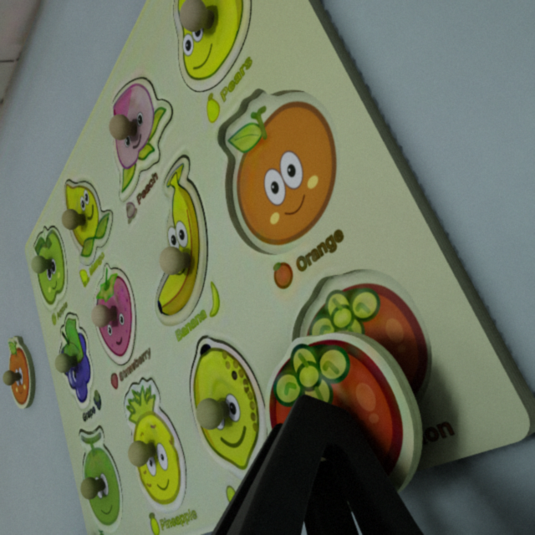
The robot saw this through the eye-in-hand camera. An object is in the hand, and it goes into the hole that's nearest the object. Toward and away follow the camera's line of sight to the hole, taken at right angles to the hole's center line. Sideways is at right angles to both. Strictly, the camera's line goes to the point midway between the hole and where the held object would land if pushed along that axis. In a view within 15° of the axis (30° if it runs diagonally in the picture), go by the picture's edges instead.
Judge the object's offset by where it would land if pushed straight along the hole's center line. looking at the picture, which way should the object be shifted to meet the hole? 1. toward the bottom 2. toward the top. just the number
2

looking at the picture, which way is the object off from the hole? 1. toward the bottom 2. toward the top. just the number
1

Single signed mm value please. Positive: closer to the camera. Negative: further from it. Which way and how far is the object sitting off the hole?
1

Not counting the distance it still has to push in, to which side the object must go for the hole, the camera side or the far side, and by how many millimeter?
To the far side, 1 mm.

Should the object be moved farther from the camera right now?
Yes
